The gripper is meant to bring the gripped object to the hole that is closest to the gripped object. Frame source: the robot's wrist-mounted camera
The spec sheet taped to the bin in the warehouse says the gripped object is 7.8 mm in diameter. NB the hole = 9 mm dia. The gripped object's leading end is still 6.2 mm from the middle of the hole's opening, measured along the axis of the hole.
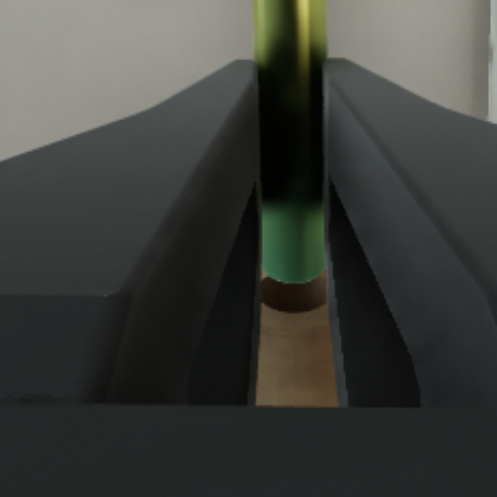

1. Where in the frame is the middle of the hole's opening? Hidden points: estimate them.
[294, 290]
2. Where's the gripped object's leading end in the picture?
[293, 269]
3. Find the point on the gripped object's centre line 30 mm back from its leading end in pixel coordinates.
[289, 29]
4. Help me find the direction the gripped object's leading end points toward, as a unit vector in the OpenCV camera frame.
[0.04, 0.93, 0.37]
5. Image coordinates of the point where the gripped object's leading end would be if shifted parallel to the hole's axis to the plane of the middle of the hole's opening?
[295, 316]
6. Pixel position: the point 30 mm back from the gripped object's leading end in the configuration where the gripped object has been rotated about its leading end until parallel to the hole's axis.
[285, 20]
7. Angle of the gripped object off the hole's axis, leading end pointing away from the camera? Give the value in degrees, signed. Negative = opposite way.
5
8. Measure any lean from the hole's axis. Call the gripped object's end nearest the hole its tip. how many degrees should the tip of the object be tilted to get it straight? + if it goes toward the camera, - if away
+5°
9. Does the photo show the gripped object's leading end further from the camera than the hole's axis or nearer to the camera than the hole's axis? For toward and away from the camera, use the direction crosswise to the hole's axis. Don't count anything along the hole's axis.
nearer
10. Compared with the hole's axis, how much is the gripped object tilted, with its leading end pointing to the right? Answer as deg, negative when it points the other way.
-1
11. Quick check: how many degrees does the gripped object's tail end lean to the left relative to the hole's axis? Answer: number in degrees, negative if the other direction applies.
-1
